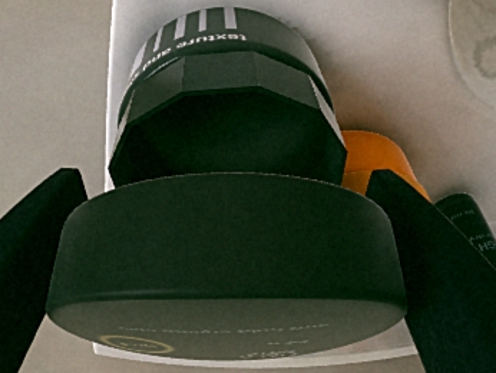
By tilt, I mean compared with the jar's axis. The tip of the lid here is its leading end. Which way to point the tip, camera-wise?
Away from the camera.
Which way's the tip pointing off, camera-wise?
Toward the camera.
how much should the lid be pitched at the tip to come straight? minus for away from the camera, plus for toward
-9°
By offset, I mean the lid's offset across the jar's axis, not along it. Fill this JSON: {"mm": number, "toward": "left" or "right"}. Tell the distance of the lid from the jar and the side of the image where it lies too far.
{"mm": 0.9, "toward": "left"}
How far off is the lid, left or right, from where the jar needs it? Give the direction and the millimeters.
0.9 mm left
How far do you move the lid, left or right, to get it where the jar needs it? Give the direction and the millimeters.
0.9 mm right
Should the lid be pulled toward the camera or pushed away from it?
pushed
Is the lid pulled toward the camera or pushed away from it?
pulled
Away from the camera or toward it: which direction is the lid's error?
Toward the camera.
